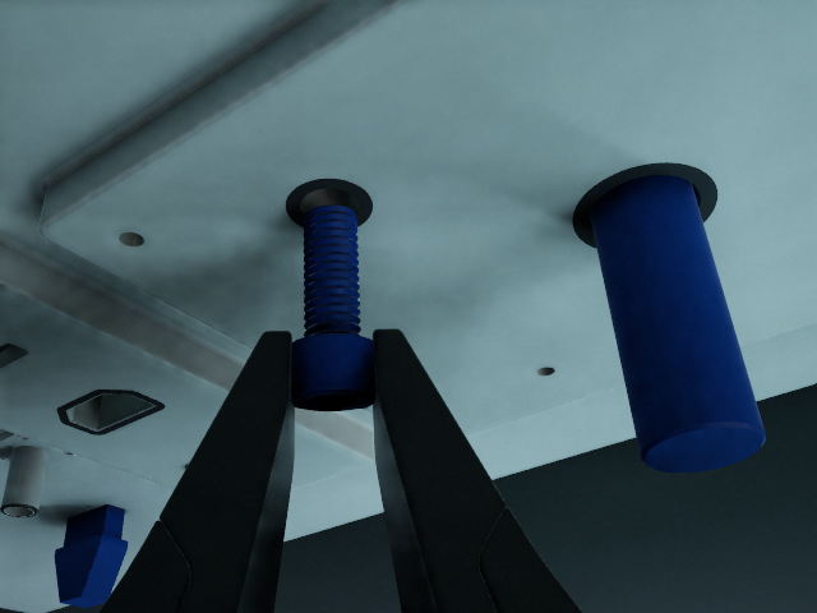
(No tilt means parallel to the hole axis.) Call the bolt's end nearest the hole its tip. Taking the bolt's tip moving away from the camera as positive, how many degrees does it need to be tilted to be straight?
12°
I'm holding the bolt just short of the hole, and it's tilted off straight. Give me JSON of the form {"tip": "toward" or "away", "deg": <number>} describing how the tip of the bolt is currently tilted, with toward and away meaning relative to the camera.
{"tip": "toward", "deg": 12}
